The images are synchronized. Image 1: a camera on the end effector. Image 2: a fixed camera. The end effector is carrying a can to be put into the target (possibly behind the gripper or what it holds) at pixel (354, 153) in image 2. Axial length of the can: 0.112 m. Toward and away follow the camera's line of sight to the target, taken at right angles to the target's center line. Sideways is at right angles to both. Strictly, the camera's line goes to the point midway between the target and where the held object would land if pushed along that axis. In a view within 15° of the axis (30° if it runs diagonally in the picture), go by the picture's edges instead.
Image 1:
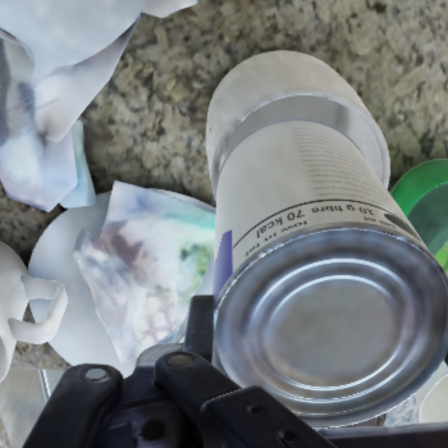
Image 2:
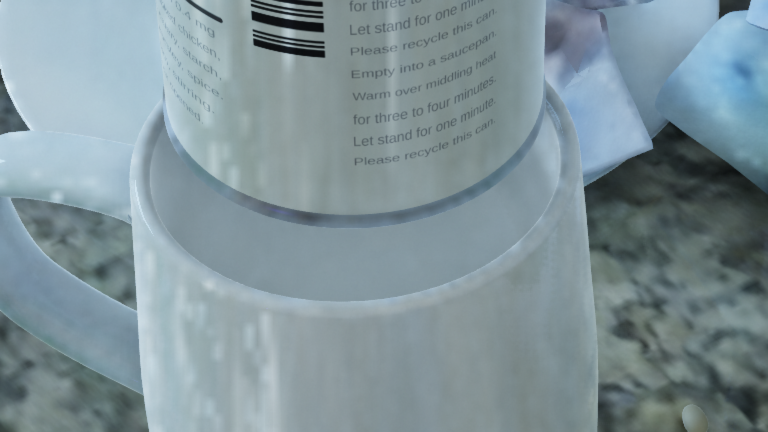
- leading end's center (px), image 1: (294, 194)
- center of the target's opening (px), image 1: (302, 177)
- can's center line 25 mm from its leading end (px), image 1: (301, 216)
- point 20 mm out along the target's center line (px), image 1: (309, 193)
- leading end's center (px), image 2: (354, 97)
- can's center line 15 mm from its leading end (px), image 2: (352, 38)
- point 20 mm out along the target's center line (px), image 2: (348, 75)
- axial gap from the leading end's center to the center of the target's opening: 8.3 mm
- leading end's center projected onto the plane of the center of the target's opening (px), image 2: (357, 129)
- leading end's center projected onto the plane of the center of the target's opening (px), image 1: (292, 187)
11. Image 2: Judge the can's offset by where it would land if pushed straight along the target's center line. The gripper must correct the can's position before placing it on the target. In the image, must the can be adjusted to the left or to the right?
To the left
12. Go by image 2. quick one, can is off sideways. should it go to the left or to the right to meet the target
to the left
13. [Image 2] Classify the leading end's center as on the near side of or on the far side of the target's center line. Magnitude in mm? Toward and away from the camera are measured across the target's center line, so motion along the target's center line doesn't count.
7.2 mm to the far side
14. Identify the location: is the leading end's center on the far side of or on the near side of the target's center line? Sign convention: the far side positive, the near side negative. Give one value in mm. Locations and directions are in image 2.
+7.2
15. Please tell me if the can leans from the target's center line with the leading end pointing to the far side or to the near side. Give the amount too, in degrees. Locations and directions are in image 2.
1° to the far side
